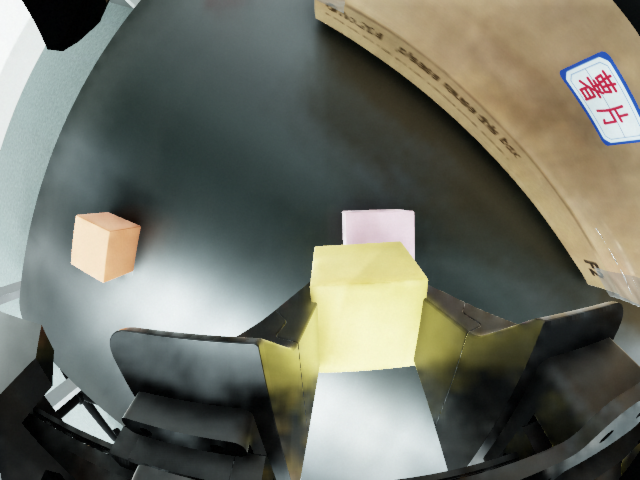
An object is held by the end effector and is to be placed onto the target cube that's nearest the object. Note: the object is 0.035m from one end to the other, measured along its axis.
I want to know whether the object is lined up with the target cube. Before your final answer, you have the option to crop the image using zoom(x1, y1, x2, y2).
zoom(290, 170, 510, 390)
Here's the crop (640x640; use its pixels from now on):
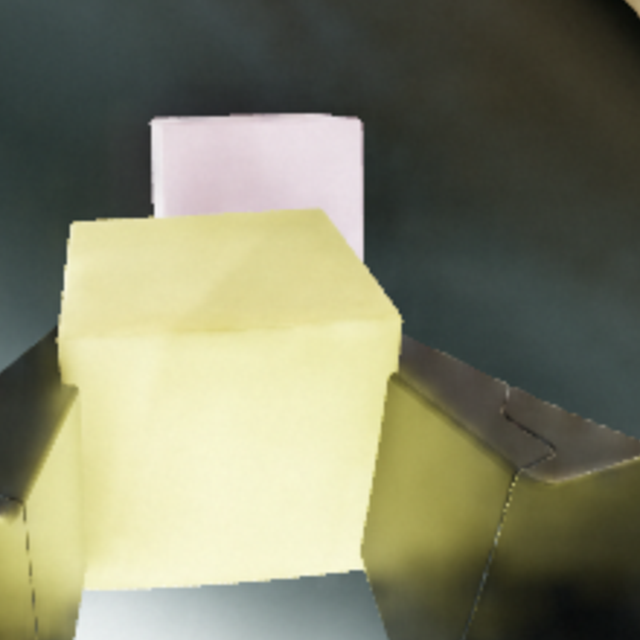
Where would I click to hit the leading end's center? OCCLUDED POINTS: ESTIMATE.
[201, 326]
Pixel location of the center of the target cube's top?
[266, 224]
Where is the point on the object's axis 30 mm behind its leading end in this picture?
[226, 444]
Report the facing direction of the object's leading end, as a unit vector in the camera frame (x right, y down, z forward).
[0.03, -0.31, 0.95]
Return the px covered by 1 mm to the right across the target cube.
5.8
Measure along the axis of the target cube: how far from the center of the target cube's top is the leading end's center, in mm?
Hard to tell from nearly end-on: about 11 to 26 mm. A side view would settle it.
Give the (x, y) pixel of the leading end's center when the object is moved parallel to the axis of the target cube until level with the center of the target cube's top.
[186, 290]
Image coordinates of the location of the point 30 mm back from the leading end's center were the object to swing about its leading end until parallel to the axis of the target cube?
[230, 399]
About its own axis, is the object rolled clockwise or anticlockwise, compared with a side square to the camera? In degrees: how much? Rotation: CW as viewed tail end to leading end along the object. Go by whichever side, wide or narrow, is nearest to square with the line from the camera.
Clockwise, 10.2°
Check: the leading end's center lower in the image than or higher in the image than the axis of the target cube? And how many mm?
Lower, 11.4 mm
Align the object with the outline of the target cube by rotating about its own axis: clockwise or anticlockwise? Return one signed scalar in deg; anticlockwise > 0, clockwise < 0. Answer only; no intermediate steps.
-1.1
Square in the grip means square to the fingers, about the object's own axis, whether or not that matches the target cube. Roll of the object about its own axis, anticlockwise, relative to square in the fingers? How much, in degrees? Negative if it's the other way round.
2.1
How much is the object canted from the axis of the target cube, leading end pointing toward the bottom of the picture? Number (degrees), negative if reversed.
-10.9
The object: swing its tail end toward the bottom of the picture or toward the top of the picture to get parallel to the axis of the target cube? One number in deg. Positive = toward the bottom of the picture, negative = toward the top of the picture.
-10.9
